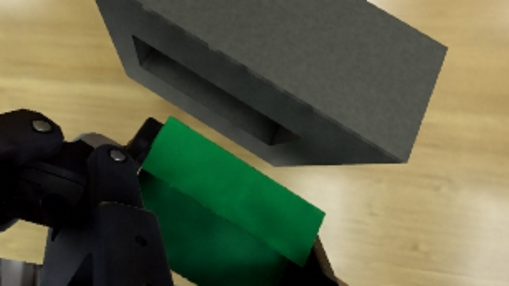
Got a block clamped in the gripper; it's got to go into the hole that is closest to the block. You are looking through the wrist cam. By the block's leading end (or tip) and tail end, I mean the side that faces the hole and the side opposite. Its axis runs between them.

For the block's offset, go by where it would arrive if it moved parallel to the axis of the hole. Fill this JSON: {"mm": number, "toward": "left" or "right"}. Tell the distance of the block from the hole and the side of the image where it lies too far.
{"mm": 21.8, "toward": "right"}
